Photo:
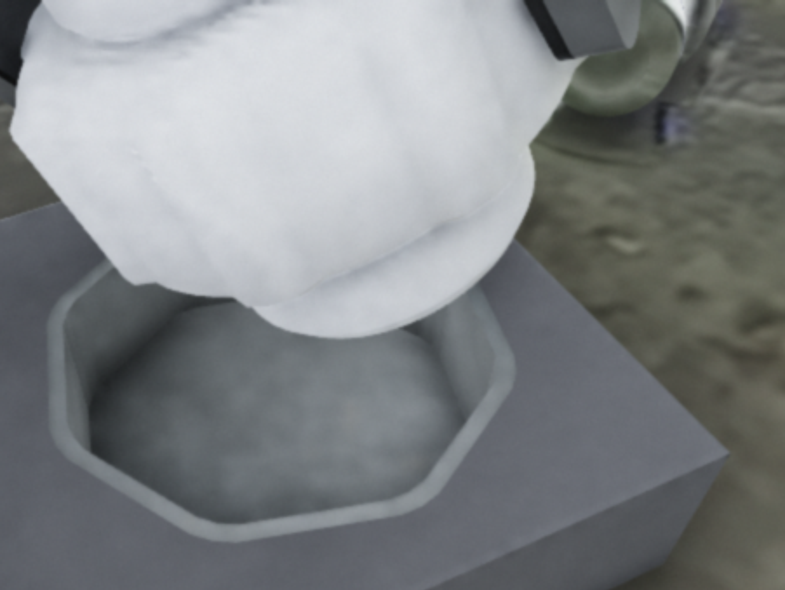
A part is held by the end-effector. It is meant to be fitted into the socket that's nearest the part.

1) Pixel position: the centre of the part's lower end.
(385,232)

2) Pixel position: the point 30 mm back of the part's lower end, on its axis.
(295,51)

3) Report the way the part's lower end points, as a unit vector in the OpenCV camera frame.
[0.46, 0.58, 0.67]

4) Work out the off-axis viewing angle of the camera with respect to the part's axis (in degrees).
53°

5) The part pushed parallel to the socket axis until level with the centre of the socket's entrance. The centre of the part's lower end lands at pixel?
(377,327)

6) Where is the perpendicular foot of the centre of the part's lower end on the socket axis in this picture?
(268,245)

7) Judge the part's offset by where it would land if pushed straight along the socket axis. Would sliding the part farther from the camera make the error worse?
Yes

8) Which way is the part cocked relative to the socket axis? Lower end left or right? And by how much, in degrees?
Right, 25°

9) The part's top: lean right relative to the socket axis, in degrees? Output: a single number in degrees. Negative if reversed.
-25
